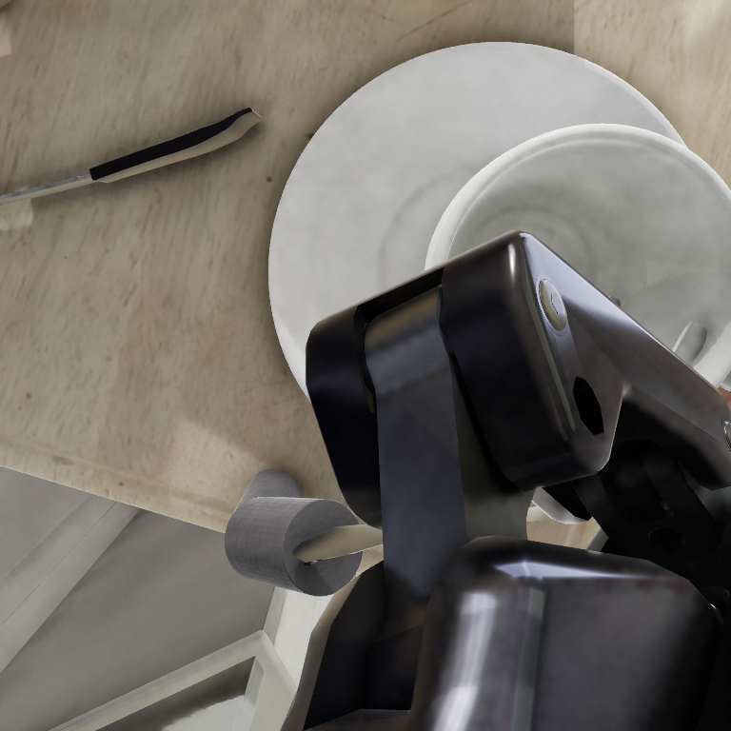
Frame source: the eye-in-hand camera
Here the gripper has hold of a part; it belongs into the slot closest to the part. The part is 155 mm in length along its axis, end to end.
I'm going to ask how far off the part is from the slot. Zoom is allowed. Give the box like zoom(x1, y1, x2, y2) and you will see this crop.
zoom(210, 420, 460, 670)
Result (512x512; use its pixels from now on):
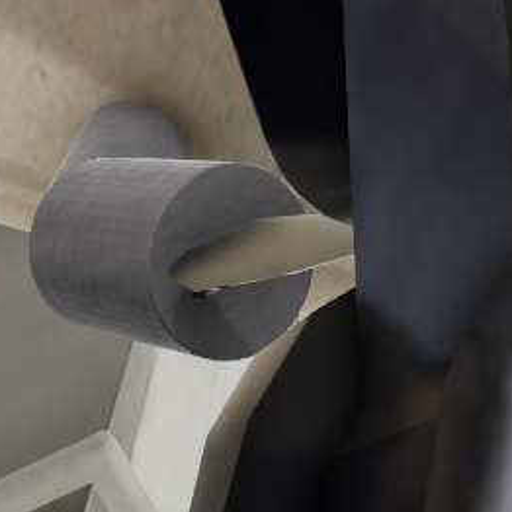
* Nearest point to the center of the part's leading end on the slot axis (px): (244, 262)
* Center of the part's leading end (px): (181, 261)
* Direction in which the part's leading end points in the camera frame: [-0.60, 0.26, 0.76]

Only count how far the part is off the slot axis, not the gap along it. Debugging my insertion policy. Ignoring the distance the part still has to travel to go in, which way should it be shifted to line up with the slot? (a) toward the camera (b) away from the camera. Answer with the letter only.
b

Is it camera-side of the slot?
Yes.
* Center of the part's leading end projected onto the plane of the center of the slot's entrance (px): (172, 260)

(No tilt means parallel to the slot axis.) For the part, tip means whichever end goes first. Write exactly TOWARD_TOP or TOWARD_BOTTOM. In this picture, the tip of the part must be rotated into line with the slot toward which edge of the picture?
TOWARD_TOP

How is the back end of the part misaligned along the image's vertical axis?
Tilted up
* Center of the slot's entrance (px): (234, 260)
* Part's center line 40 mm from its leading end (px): (325, 241)
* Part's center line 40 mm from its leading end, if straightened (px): (316, 282)
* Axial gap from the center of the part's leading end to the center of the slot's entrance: 3 mm

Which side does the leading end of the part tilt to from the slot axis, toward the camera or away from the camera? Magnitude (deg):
Toward, 1°
